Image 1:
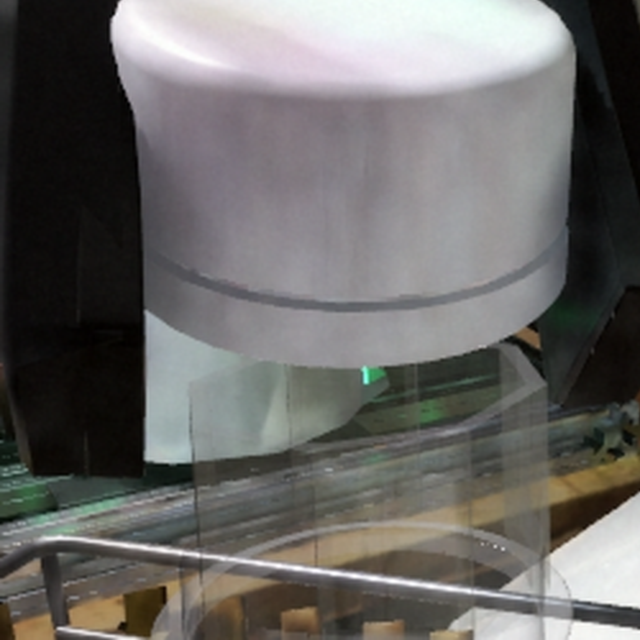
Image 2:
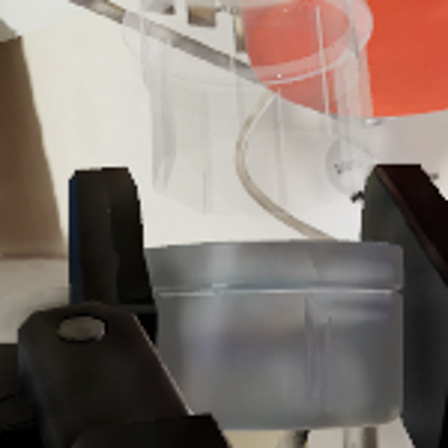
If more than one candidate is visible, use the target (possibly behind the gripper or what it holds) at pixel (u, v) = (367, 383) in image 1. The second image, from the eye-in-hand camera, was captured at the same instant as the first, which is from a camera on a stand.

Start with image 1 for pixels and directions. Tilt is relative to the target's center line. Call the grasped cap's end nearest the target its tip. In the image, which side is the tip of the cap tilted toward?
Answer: Left

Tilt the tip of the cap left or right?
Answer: Right

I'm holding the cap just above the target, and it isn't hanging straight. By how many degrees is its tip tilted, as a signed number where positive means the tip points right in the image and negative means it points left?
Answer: -3°

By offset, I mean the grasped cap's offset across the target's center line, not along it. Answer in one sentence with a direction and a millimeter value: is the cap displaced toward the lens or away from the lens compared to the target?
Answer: It is displaced 1 mm away from the lens.

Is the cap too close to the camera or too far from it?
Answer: Too far

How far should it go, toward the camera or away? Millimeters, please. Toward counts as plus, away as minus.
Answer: +1 mm

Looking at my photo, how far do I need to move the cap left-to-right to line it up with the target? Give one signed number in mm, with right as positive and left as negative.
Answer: +1 mm

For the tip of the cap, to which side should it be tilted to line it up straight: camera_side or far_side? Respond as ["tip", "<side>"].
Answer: ["tip", "camera_side"]

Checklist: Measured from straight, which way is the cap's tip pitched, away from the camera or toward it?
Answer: The tip is pitched 15° away from the camera.

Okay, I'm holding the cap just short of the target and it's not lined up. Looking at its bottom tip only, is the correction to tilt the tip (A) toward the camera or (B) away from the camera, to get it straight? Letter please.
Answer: A
